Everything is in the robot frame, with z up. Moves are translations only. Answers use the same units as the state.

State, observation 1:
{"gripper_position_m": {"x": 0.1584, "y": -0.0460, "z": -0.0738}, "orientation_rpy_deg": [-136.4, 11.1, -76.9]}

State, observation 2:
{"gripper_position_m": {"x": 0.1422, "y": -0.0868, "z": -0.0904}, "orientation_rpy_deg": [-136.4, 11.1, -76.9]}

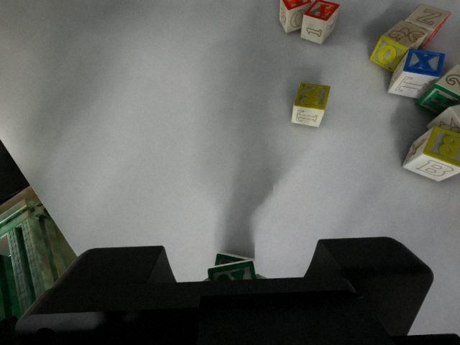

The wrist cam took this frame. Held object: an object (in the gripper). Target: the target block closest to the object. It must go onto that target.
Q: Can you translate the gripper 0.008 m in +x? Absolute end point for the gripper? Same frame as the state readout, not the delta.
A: {"x": 0.1502, "y": -0.0868, "z": -0.0904}

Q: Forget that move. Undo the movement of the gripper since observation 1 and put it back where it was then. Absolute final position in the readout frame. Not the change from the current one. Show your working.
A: Now at {"x": 0.1422, "y": -0.0868, "z": -0.0904}
Move by {"x": 0.0162, "y": 0.0408, "z": 0.0166}
x: 0.1422 + 0.0162 = 0.1584
y: -0.0868 + 0.0408 = -0.0460
z: -0.0904 + 0.0166 = -0.0738
Answer: {"x": 0.1584, "y": -0.0460, "z": -0.0738}
